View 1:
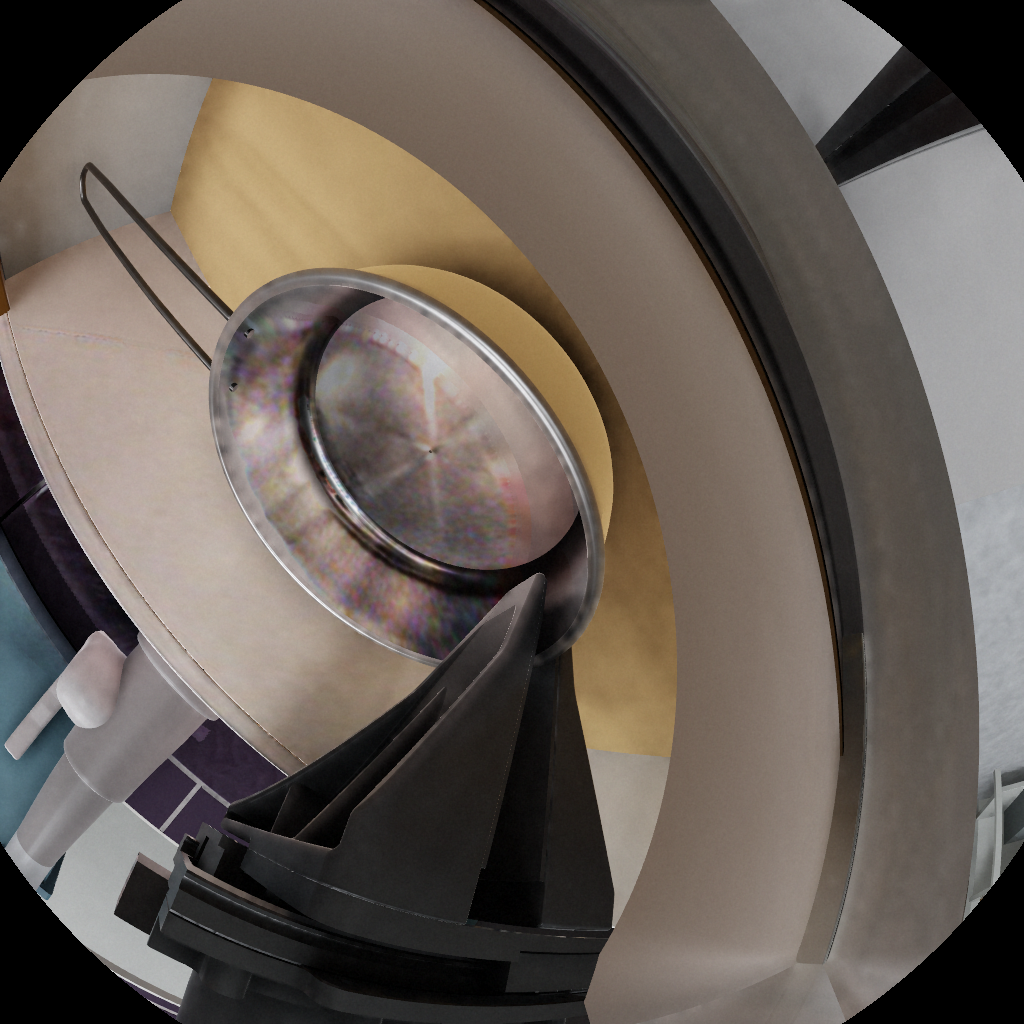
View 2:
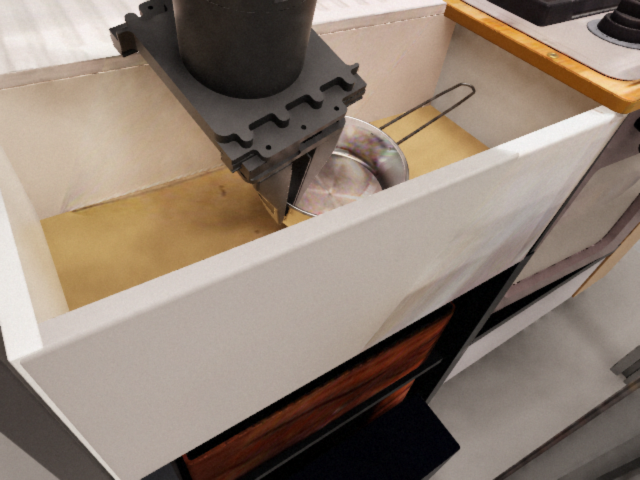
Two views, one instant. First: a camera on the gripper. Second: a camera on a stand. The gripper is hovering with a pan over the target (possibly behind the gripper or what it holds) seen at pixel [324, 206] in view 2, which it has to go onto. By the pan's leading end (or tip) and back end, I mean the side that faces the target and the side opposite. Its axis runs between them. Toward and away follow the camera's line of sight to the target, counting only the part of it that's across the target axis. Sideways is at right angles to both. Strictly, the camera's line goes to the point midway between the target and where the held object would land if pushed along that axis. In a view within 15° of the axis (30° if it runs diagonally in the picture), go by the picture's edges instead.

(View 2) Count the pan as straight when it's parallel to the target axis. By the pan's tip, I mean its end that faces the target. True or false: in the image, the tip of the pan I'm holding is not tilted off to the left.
False
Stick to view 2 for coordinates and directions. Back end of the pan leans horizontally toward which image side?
Right
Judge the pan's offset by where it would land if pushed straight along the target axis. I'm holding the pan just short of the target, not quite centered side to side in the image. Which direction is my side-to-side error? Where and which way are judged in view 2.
Rightward.
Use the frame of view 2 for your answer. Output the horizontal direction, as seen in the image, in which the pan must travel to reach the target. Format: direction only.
left
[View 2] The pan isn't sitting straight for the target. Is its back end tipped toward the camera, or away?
Toward
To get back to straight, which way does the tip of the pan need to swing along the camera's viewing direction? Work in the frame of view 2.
Toward the camera
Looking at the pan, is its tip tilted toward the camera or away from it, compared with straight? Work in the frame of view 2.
away
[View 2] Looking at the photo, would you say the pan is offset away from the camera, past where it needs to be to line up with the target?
Yes
